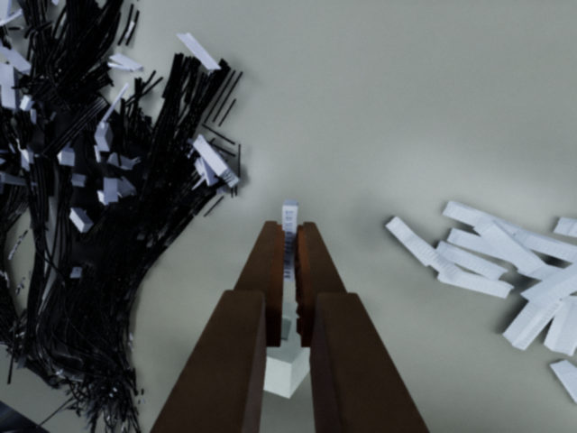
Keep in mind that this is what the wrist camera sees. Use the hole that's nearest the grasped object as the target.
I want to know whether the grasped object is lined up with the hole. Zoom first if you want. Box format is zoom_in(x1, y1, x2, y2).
zoom_in(190, 170, 400, 380)
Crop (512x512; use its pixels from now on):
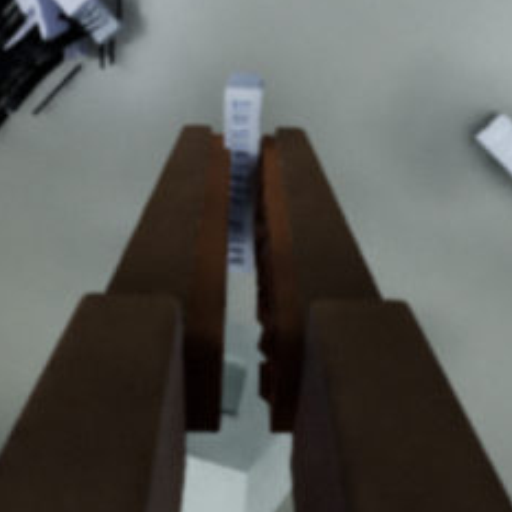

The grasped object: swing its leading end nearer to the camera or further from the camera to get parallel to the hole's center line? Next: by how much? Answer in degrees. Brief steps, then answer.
Leading end at x=239, y=256
30 mm back along its center line: x=245, y=86
If it were straight, that would be at x=245, y=88
The difference has a component of 1.5 px further from the camera
At about 2.74 px/mm, that's 1.5 / 2.74 = 0.5 mm
Its tail end leans asin(0.5 / 30) = 1° that way, so its leading end points nearer to the camera
Answer: Further, 1°

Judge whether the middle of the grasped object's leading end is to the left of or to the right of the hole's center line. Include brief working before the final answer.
Leading end at x=239, y=256, hole at x=222, y=381
Gap along the axis ≈ 33.0 mm
Pushed straight in, it lands at x=235, y=384
Its miss has a component of 12.9 px to the right
Scale that way ≈ 5.05 px/mm
Offset = 12.9 / 5.05 = 2.6 mm
Answer: Right

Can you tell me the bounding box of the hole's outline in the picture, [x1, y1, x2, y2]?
[191, 350, 250, 417]

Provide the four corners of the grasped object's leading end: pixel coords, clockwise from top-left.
x=228, y=240, x=255, y=242, x=252, y=275, x=221, y=272
